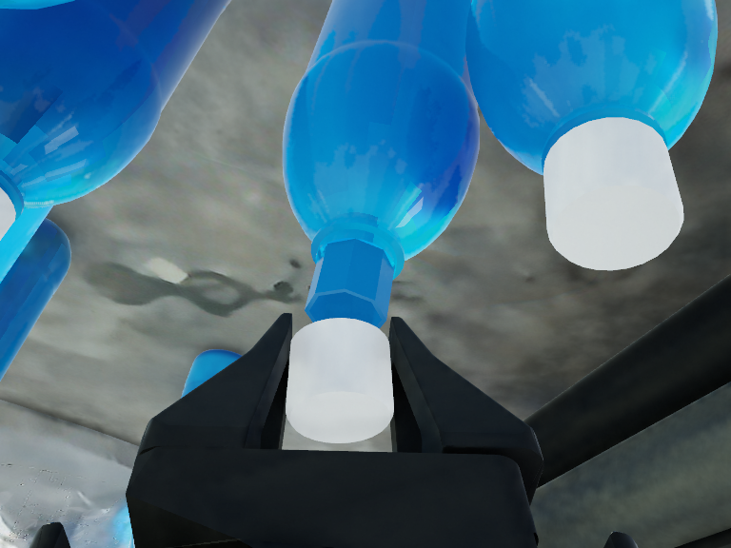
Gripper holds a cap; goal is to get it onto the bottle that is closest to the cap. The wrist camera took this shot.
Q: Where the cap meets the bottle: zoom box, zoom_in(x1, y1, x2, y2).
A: zoom_in(240, 230, 440, 430)
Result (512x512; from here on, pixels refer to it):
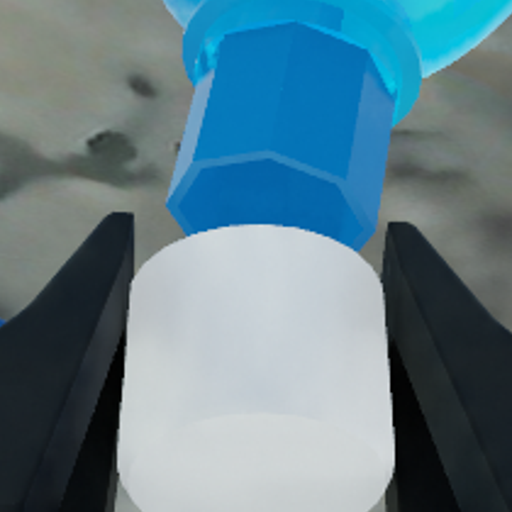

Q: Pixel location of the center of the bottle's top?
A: (269, 218)

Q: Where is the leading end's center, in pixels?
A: (255, 305)

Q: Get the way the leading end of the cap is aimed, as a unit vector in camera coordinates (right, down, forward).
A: [-0.03, -0.73, 0.68]

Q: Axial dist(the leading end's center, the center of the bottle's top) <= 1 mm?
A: No

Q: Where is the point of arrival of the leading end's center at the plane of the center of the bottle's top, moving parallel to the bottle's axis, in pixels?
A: (267, 249)

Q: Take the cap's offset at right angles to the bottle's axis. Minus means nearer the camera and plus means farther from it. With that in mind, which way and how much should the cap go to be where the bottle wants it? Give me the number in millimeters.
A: -6.5 mm

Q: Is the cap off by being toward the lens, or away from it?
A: Away from the lens, 6.5 mm.

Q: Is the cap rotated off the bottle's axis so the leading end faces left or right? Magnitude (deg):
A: Left, 10°

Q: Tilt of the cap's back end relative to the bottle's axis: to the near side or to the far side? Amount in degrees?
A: Near side, 3°
